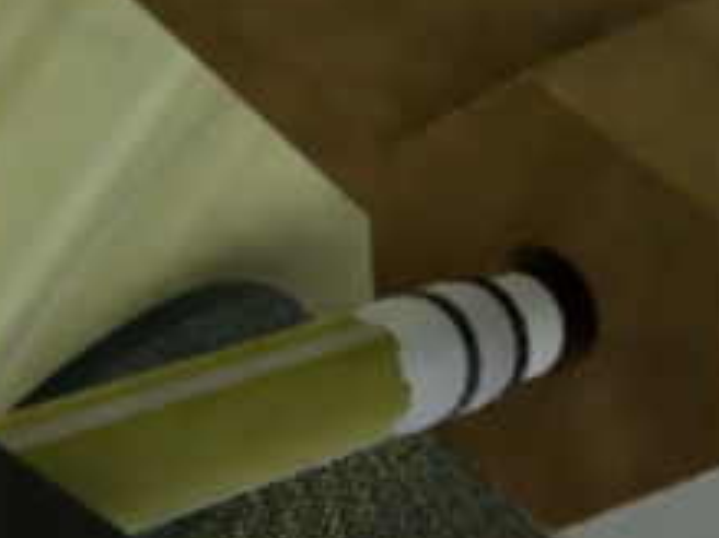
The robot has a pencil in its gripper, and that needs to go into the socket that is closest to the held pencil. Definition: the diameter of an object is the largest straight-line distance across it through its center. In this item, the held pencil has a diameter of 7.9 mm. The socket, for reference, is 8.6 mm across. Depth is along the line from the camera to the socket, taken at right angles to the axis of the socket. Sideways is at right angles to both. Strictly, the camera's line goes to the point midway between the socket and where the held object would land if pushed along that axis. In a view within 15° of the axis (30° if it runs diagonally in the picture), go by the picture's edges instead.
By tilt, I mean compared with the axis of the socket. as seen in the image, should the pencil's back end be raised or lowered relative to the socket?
it should be lowered.
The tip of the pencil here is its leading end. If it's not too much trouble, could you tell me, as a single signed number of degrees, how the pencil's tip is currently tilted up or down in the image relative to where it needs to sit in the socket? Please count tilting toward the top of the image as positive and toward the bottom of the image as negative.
-7°
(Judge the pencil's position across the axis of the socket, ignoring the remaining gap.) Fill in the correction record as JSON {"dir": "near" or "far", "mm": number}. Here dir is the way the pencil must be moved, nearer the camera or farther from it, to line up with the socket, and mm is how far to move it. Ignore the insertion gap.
{"dir": "near", "mm": 1.1}
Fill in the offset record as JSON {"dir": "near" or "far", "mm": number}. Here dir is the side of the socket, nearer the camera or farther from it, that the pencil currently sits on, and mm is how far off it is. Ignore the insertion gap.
{"dir": "far", "mm": 1.1}
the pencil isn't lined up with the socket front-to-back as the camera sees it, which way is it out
back, away from the camera
